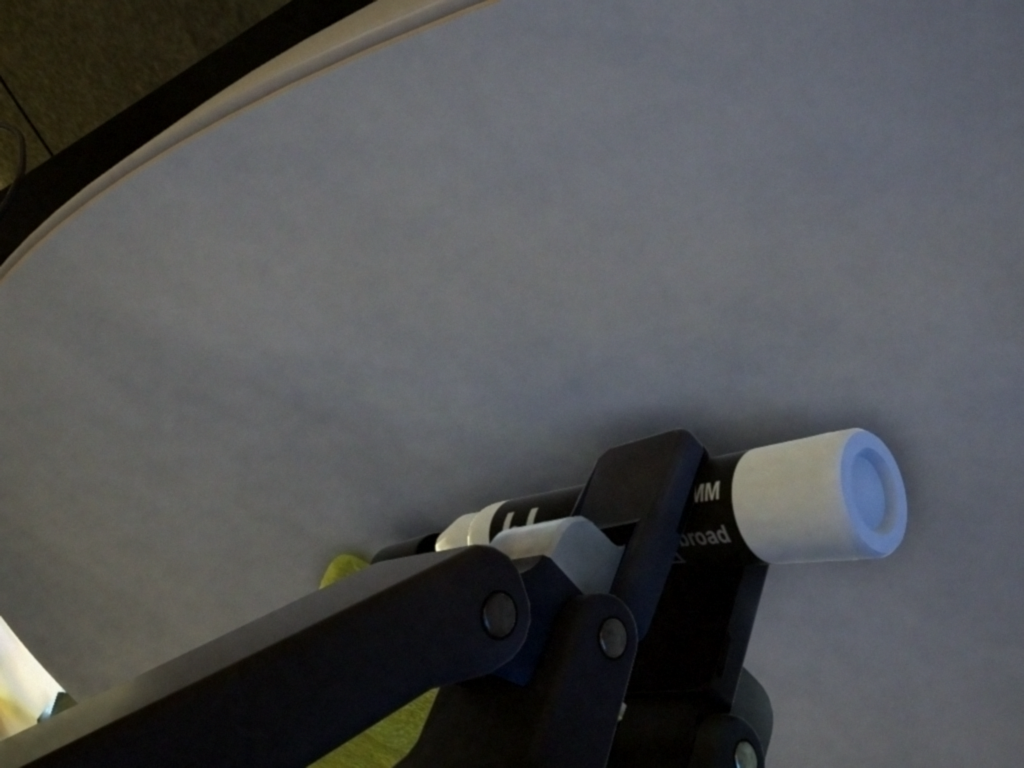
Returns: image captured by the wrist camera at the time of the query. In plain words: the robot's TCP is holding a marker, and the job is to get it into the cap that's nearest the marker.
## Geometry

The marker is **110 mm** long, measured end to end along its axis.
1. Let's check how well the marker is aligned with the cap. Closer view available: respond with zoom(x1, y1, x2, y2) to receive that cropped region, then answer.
zoom(370, 500, 520, 650)
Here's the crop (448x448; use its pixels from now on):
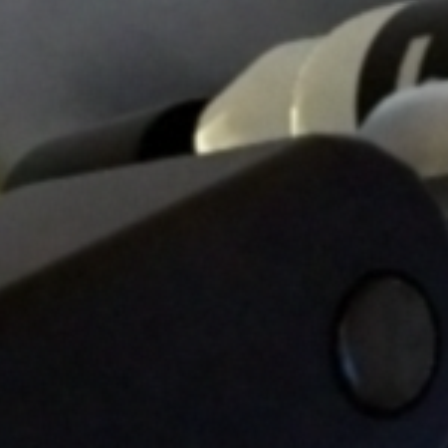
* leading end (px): [237, 142]
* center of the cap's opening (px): [209, 185]
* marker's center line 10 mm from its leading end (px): [306, 132]
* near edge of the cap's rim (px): [139, 212]
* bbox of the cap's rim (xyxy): [134, 100, 280, 272]
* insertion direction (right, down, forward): [-0.58, 0.36, 0.73]
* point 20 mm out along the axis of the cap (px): [339, 136]
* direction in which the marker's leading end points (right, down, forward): [-0.61, 0.23, 0.76]
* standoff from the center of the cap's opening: 0.009 m
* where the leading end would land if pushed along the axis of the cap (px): [184, 163]
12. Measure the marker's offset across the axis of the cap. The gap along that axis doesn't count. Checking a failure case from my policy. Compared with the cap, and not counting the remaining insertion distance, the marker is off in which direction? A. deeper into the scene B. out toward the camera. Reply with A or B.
B
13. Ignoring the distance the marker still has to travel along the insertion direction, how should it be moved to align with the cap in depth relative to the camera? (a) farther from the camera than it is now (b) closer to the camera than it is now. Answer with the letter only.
a
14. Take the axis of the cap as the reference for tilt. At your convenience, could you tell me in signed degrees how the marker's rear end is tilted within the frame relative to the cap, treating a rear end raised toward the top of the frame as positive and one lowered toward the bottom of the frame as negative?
-8°
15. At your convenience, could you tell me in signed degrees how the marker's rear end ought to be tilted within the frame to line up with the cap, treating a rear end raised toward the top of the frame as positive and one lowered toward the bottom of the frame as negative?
+8°
